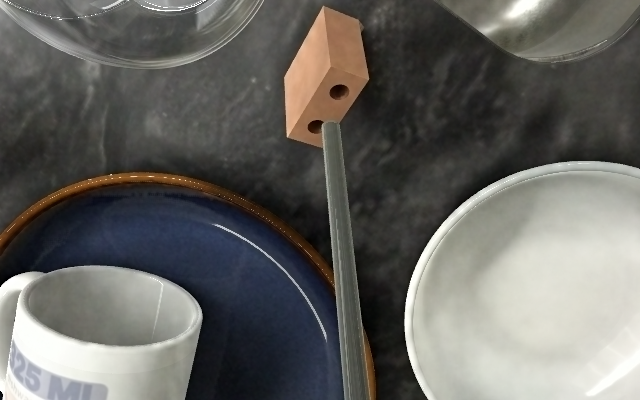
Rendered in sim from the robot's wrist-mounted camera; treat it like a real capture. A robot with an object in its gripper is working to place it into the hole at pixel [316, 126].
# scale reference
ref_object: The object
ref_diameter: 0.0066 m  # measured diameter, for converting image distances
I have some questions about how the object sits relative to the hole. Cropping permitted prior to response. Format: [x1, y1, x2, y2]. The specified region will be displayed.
[260, 40, 390, 170]
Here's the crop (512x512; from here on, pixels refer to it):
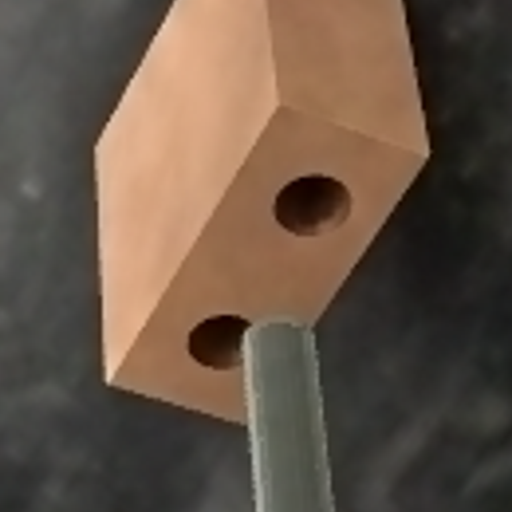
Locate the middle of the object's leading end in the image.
[278, 341]
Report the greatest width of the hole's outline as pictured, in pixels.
74 px
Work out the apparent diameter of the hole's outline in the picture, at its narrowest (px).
54 px
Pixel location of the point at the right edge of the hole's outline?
[261, 338]
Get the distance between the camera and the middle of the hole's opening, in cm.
22.5 cm
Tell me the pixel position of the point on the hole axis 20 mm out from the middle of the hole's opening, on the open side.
[237, 494]
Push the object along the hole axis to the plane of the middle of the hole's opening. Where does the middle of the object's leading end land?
[271, 277]
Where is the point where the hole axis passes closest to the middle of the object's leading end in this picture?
[230, 406]
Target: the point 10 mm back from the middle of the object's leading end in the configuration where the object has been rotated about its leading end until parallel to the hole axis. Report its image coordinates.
[286, 419]
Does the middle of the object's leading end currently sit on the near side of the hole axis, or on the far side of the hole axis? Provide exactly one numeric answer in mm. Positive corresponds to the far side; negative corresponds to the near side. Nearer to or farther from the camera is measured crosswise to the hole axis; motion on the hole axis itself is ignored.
-8
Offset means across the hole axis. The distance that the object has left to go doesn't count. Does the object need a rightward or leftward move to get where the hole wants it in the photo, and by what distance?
Leftward, 5 mm
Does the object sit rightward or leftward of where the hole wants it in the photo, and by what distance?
Rightward, 5 mm
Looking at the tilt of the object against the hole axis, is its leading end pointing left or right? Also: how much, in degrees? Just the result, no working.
0°
